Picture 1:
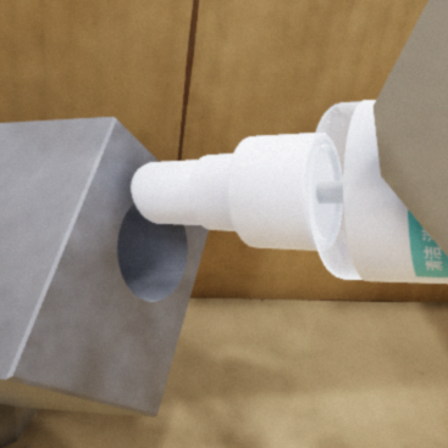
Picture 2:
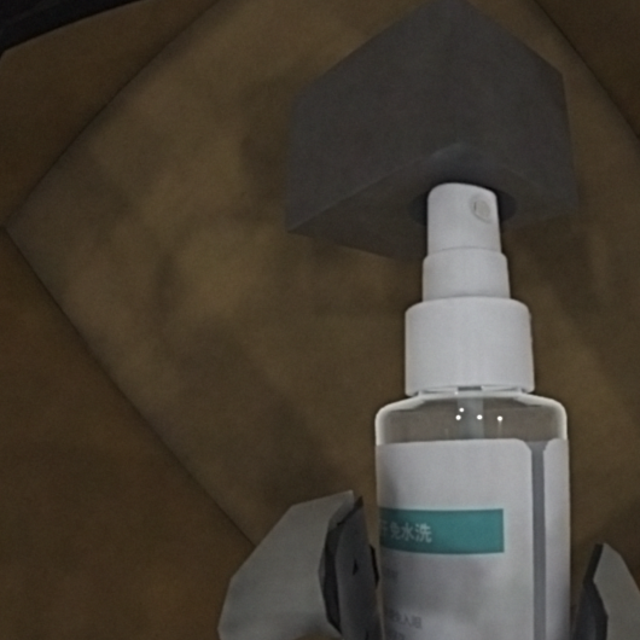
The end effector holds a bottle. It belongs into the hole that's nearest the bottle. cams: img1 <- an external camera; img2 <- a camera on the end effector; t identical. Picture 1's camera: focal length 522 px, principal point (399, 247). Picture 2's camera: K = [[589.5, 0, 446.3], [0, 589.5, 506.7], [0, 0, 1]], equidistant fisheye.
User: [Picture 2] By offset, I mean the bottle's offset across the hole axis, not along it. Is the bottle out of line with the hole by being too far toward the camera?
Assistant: Yes
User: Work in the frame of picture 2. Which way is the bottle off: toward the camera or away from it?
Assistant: Toward the camera, 14.8 mm.
